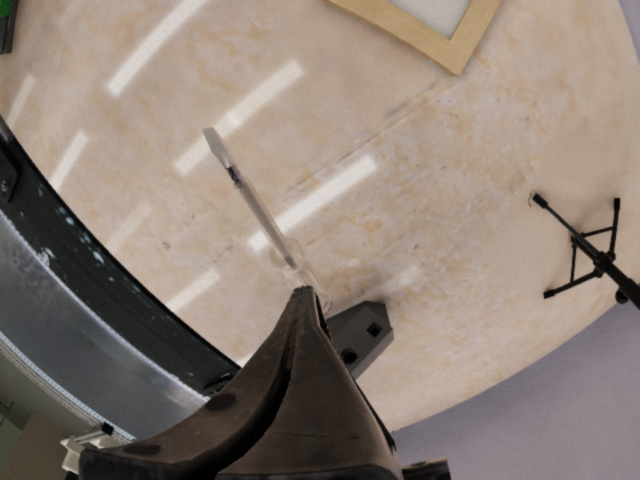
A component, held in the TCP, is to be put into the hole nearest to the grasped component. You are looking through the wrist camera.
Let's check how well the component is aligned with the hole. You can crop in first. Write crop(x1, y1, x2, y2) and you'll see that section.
crop(270, 260, 430, 420)
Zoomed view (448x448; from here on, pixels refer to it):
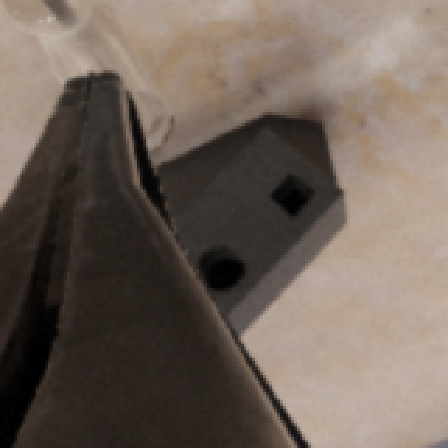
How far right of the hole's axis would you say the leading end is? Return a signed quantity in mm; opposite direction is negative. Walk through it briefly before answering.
Leading end at (142, 130), hole at (220, 268)
Gap along the axis ≈ 121.2 mm
Pushed straight in, it lands at (226, 259)
Its miss has a component of 5.9 px right
Scale that way ≈ 2.94 px/mm
Offset = 5.9 / 2.94 = 2.0 mm
=> 2.0
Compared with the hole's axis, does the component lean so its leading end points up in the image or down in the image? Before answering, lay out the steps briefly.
Leading end at (142, 130)
50 mm back along its center line: (84, 43)
If it were straight, that would be at (72, 19)
The difference has a component of 24.1 px down in the image
At about 5.28 px/mm, that's 24.1 / 5.28 = 4.6 mm
Its tail end leans asin(4.6 / 50) = 5° that way, so its leading end points up in the image
=> up
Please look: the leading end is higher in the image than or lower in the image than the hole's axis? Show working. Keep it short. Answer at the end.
Leading end at (142, 130), hole at (220, 268)
Gap along the axis ≈ 121.2 mm
Pushed straight in, it lands at (226, 259)
Its miss has a component of 9.1 px up in the image
Scale that way ≈ 2.82 px/mm
Offset = 9.1 / 2.82 = 3.2 mm
=> higher
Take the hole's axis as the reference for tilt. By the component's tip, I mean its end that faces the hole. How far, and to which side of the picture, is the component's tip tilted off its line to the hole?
2° to the left
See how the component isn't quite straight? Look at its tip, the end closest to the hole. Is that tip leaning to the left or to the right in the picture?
Left
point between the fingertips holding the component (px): (89, 61)
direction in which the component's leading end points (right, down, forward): [0.19, 0.47, 0.86]
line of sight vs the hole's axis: 16°
